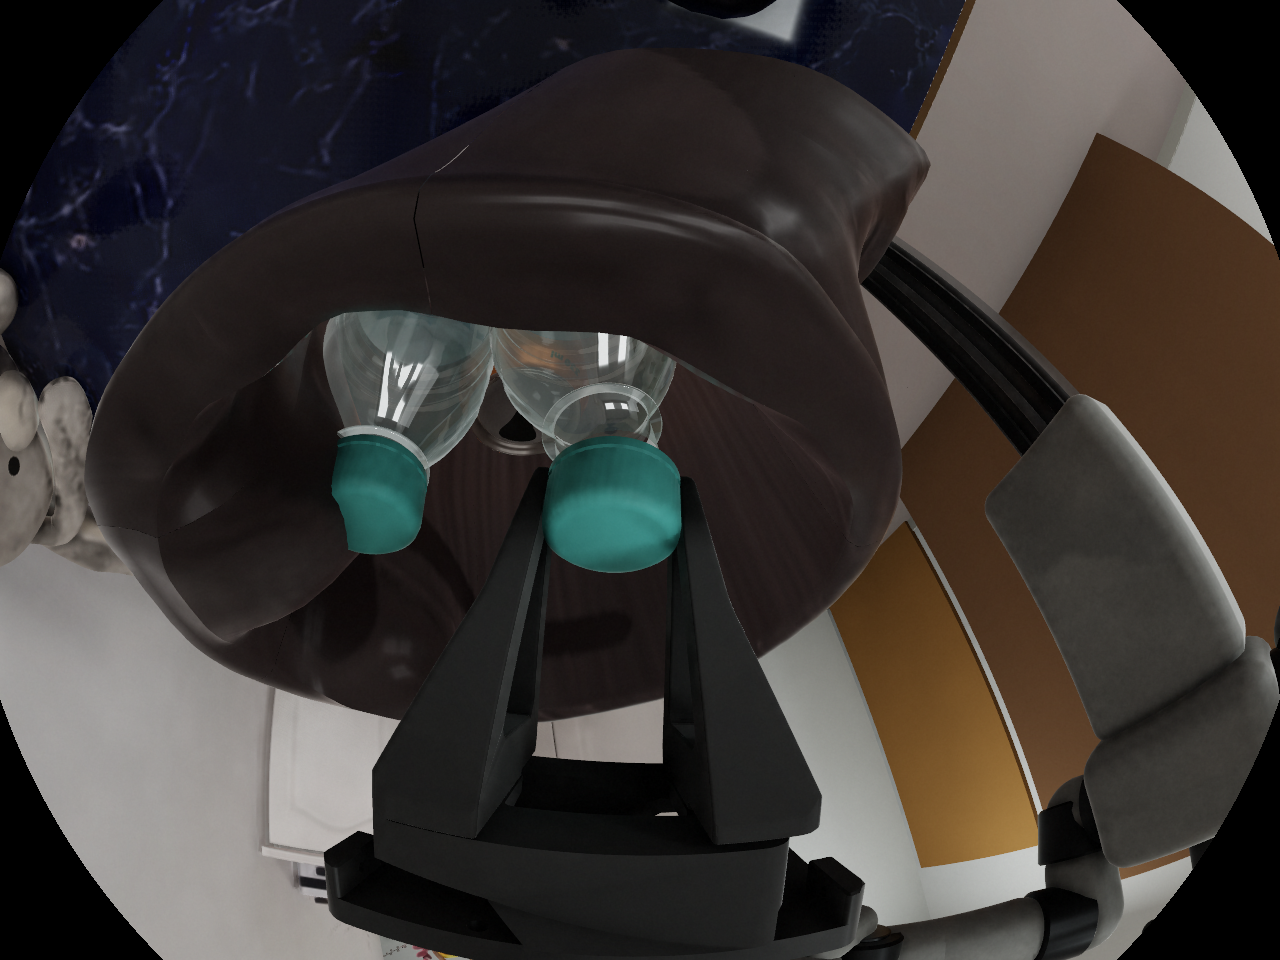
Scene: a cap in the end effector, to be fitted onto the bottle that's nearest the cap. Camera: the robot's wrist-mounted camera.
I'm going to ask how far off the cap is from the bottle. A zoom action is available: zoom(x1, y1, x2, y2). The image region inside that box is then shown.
zoom(440, 320, 700, 580)
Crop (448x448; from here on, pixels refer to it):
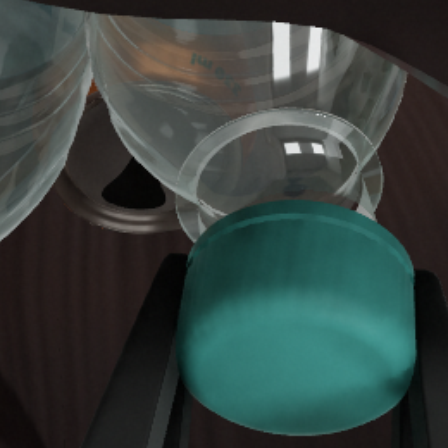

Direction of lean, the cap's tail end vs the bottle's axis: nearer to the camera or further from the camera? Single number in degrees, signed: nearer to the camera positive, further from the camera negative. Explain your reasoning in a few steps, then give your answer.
Leading end at [299, 280]
10 mm back along its center line: [296, 339]
If it were straight, that would be at [312, 338]
The difference has a component of 1.3 px nearer to the camera
At about 4.49 px/mm, that's 1.3 / 4.49 = 0.3 mm
Its tail end leans asin(0.3 / 10) = 2° that way, so its leading end points further from the camera
=> 2

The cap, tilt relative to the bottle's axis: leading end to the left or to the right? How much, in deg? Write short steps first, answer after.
Leading end at [299, 280]
10 mm back along its center line: [296, 339]
If it were straight, that would be at [312, 338]
The difference has a component of 15.6 px to the left
At about 7.71 px/mm, that's 15.6 / 7.71 = 2.0 mm
Its tail end leans asin(2.0 / 10) = 12° that way, so its leading end points to the right
=> 12 degrees right

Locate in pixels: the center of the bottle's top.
[281, 198]

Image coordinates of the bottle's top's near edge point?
[264, 116]

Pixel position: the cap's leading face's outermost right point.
[414, 274]

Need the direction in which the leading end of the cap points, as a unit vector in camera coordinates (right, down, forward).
[0.01, -0.76, 0.65]

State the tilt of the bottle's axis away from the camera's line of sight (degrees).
44

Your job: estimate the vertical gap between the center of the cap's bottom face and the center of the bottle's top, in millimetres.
17.1

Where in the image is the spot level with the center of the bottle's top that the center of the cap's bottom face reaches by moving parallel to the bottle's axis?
[282, 196]

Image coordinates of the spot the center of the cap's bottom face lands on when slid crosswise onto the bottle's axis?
[298, 282]

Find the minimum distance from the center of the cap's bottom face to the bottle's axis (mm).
0.4
